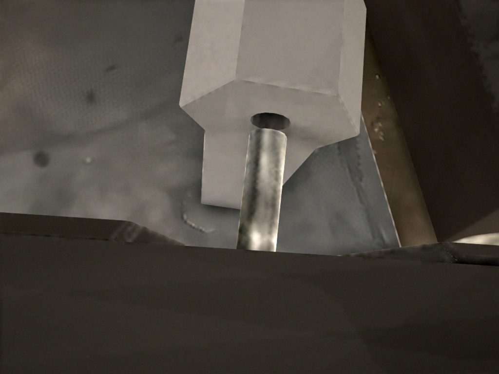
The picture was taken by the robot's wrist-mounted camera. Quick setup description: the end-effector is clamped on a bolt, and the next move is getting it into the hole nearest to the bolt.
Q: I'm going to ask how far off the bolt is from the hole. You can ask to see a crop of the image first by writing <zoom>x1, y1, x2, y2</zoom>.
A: <zoom>180, 60, 400, 280</zoom>
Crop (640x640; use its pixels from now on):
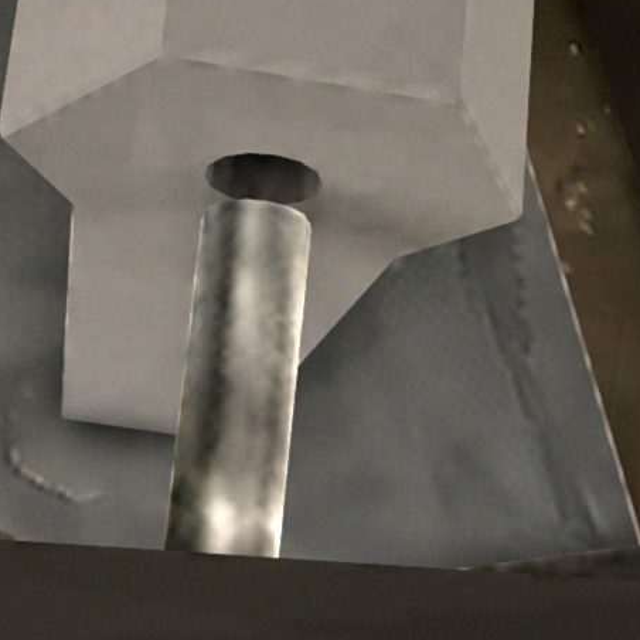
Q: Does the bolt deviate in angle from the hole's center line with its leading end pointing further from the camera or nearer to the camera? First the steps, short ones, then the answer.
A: If it were straight, the bolt would be seen about 67° from end-on
It's seen about 70° from end-on
Its tail end leans 70 - 67 = 3° further from the camera, so its leading end points nearer to the camera
Answer: Nearer
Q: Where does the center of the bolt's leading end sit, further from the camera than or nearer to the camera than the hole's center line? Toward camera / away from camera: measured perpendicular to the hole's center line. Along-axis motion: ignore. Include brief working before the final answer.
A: Leading end at [257, 215], hole at [263, 179]
Gap along the axis ≈ 2.5 mm
Pushed straight in, it lands at [260, 183]
Its miss has a component of 4.4 px further from the camera
Scale that way ≈ 5.58 px/mm
Offset = 4.4 / 5.58 = 0.8 mm
Answer: Further
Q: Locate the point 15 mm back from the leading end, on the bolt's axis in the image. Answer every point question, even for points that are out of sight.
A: [235, 416]
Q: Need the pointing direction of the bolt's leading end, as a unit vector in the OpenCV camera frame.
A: [0.11, -0.96, 0.25]
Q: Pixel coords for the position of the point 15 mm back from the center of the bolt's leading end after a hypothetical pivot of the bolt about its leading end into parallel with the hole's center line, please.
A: [236, 413]
